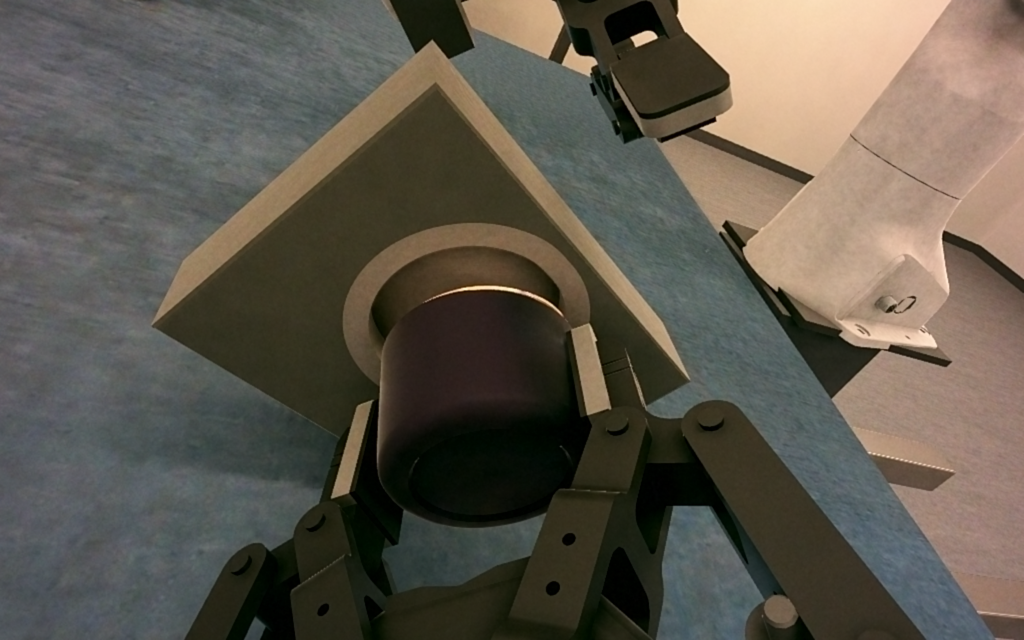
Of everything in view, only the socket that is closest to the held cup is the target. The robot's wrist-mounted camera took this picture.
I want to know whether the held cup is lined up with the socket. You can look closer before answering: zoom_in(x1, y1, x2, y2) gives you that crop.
zoom_in(340, 260, 700, 620)
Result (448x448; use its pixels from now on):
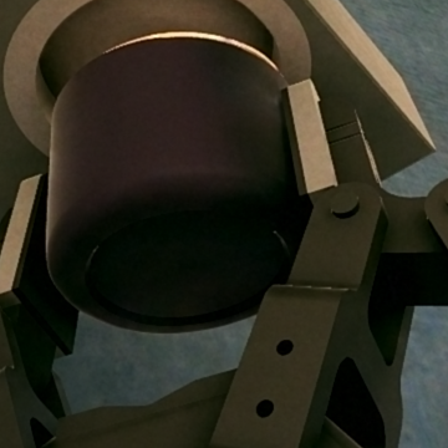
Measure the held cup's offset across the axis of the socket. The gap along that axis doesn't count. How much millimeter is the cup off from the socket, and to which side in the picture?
2.8 mm to the right
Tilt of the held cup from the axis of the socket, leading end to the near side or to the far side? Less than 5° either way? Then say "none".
none
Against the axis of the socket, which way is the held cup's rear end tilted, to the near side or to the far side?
Far side
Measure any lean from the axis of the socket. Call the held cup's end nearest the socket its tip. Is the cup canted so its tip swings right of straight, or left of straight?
Right
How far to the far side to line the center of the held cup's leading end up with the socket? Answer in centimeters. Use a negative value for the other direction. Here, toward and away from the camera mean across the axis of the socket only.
-0.42
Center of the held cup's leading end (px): (176, 120)
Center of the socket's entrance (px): (161, 84)
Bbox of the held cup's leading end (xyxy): [56, 28, 292, 195]
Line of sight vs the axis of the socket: 41°
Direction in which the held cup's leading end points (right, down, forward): [-0.10, -0.68, 0.73]
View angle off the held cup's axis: 46°
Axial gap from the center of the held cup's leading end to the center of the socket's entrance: 0.90 cm
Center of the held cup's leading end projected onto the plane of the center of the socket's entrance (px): (173, 95)
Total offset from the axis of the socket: 0.51 cm
